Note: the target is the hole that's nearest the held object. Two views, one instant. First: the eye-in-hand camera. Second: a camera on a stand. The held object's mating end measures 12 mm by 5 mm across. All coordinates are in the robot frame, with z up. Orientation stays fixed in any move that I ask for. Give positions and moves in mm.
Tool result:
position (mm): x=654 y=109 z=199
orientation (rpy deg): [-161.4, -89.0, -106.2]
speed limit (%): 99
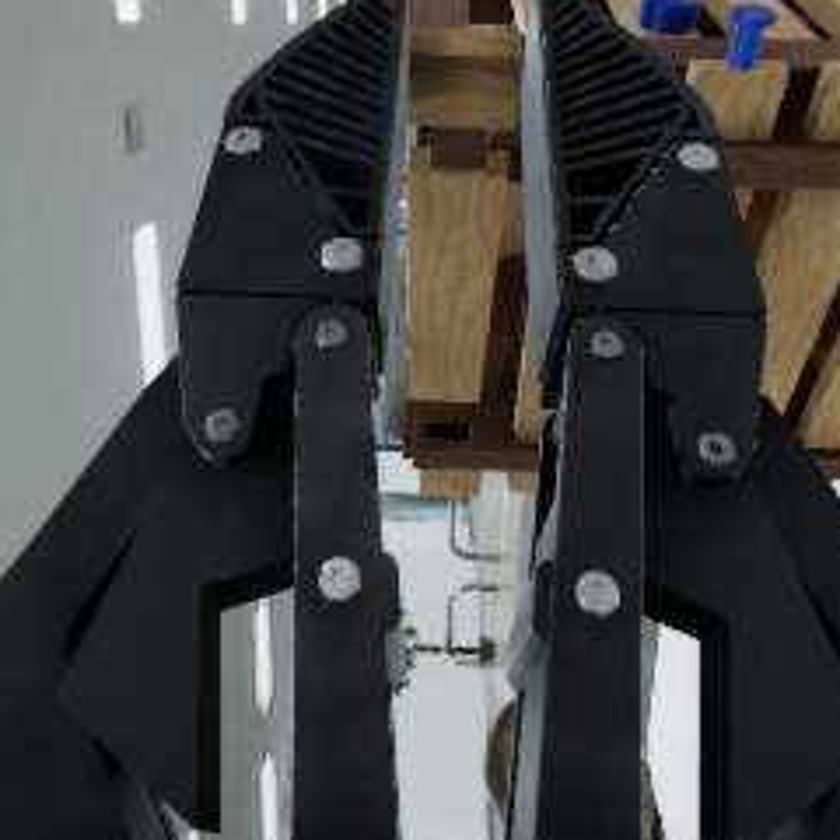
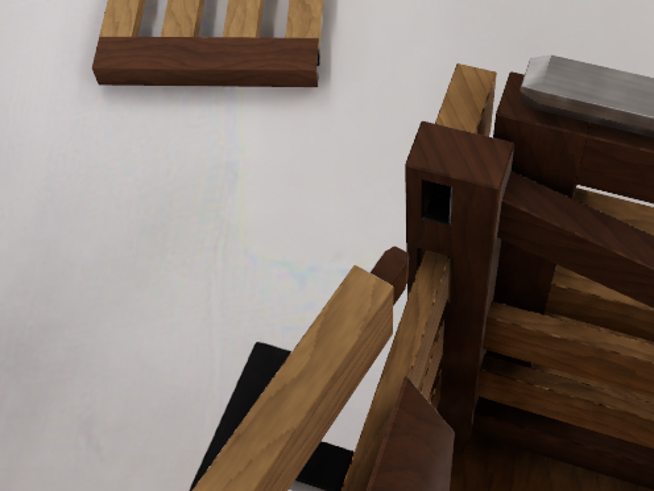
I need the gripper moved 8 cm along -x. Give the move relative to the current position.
x=-80 y=0 z=0
